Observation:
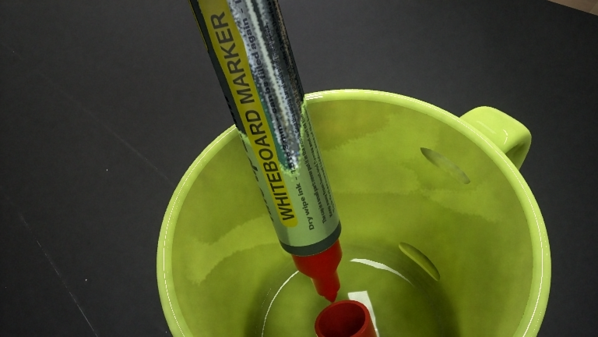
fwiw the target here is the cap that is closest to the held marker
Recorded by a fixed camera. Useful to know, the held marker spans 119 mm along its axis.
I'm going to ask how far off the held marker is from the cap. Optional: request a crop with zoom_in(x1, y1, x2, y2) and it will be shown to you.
zoom_in(210, 167, 380, 337)
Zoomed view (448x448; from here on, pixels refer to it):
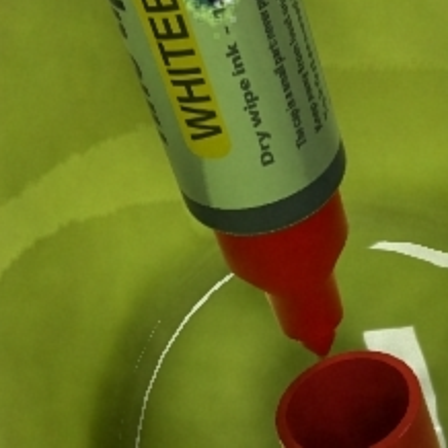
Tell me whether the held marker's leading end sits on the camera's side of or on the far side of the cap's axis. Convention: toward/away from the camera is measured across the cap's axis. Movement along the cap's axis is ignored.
Far side
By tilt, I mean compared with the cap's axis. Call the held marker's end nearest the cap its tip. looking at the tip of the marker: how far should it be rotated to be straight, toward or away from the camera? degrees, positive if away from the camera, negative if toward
-6°
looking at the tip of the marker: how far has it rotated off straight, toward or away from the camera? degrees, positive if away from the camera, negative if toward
+6°
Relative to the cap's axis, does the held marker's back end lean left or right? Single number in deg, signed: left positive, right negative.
-2
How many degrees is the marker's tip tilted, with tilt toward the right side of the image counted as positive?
-2°
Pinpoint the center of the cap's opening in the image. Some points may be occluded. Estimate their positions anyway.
[346, 403]
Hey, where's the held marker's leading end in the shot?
[323, 353]
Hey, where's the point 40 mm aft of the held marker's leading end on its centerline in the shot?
[232, 78]
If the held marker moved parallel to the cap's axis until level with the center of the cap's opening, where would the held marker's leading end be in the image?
[339, 396]
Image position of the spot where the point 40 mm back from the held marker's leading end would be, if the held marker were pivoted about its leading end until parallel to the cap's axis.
[214, 64]
